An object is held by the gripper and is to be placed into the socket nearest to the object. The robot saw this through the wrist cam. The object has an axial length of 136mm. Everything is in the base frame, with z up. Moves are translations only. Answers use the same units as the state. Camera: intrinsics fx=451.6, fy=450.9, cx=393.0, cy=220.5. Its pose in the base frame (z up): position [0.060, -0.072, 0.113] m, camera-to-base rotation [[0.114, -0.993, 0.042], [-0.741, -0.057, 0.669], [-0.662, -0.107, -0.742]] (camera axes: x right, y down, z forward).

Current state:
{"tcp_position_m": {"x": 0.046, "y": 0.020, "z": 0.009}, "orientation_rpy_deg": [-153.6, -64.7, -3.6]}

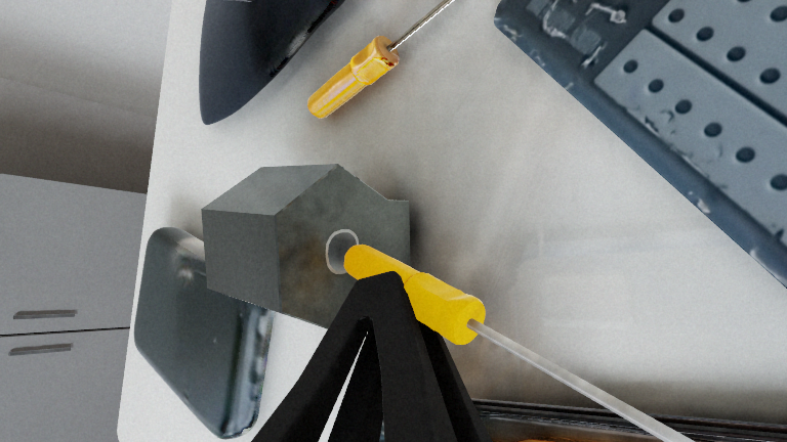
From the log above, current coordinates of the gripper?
{"x": 0.046, "y": 0.020, "z": 0.009}

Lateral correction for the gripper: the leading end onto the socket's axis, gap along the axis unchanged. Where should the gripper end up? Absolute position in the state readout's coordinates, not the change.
{"x": 0.047, "y": 0.020, "z": 0.008}

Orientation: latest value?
[-153.6, -64.7, -3.6]

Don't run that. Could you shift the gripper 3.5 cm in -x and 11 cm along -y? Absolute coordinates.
{"x": 0.011, "y": -0.090, "z": 0.009}
